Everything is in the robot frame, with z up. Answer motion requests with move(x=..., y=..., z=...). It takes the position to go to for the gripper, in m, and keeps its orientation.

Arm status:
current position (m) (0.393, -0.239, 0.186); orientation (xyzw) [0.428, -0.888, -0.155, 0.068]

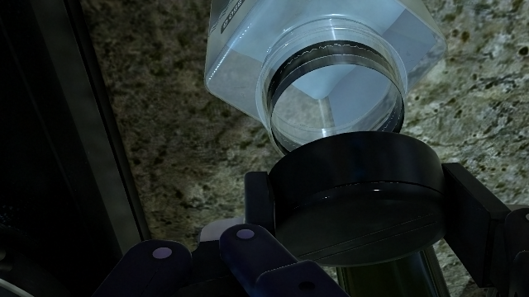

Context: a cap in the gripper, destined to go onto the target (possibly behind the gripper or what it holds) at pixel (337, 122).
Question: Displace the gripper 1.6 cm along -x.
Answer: move(x=0.377, y=-0.239, z=0.186)
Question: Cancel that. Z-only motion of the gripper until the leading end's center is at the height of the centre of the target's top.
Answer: move(x=0.393, y=-0.239, z=0.163)
